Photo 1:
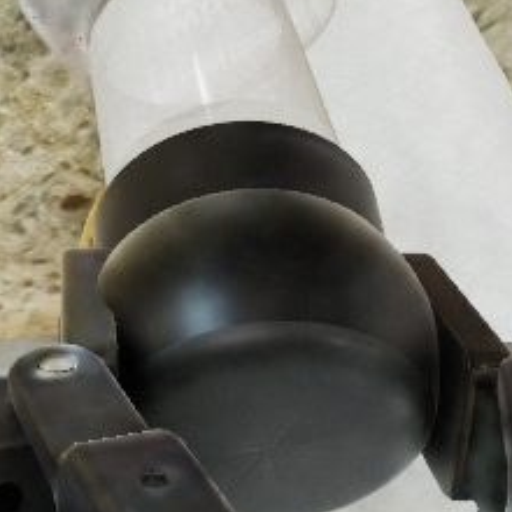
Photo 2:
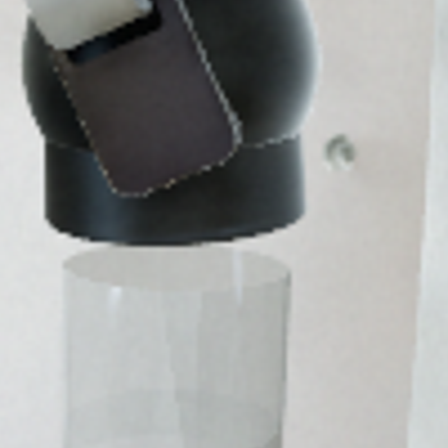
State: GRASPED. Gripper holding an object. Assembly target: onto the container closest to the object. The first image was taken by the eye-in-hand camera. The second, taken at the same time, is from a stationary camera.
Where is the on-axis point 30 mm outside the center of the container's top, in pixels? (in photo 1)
[260, 325]
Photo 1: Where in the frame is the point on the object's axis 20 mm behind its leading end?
[247, 319]
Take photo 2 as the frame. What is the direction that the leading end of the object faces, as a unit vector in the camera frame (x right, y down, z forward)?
[0.04, 0.98, 0.17]
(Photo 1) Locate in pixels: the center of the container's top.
[226, 189]
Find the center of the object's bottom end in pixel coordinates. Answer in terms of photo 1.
[233, 229]
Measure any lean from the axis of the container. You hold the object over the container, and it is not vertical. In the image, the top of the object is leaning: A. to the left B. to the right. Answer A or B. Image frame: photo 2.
A
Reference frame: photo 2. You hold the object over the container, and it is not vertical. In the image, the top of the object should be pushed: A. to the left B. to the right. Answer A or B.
B
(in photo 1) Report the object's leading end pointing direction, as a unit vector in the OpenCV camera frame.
[0.01, -0.65, 0.76]
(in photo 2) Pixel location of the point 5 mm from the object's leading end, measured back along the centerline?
[175, 185]
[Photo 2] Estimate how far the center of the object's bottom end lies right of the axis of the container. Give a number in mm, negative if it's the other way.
-0.3
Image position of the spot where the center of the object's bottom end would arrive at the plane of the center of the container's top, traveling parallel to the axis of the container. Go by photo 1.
[223, 188]
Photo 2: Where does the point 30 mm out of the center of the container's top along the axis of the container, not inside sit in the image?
[180, 101]
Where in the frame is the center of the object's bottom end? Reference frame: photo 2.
[176, 212]
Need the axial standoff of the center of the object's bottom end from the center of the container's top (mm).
9.8
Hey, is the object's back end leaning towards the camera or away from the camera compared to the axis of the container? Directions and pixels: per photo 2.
Towards
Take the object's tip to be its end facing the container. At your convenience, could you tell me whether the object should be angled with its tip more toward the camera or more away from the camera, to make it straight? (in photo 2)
Toward
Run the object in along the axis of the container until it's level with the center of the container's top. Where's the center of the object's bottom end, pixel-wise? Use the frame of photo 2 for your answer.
[174, 265]
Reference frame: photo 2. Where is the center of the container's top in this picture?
[176, 264]
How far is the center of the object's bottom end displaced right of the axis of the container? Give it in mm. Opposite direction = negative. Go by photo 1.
-0.4
